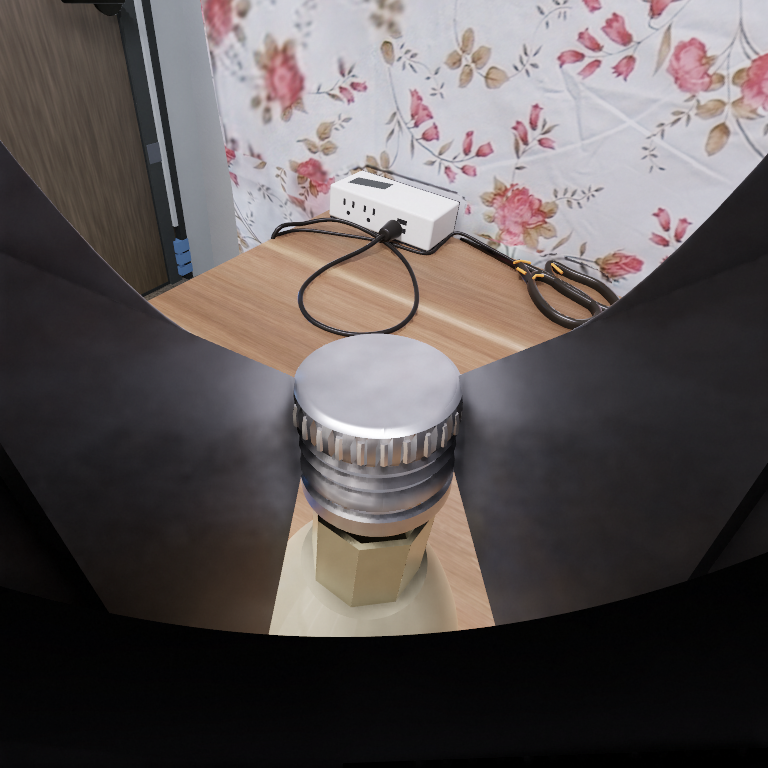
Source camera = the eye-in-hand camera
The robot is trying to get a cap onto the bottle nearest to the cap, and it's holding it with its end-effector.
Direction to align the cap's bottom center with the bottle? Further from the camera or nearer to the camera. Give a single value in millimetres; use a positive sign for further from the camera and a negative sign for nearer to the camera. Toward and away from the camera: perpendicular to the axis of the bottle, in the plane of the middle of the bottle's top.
-3
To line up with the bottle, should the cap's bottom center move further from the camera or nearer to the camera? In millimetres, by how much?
Nearer, 3 mm
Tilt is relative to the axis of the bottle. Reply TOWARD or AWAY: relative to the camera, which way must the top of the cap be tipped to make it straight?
TOWARD
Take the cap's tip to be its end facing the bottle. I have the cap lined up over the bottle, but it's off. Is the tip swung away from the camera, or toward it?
Toward the camera.
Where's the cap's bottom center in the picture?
[376, 477]
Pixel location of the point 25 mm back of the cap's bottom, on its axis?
[378, 390]
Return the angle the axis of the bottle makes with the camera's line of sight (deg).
37°
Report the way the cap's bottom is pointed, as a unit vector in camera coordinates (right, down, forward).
[-0.02, 0.79, 0.62]
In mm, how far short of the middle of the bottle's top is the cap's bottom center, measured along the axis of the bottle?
2 mm
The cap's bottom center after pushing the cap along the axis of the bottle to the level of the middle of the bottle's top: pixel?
[376, 482]
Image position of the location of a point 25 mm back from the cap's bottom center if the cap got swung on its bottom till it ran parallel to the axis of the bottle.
[389, 396]
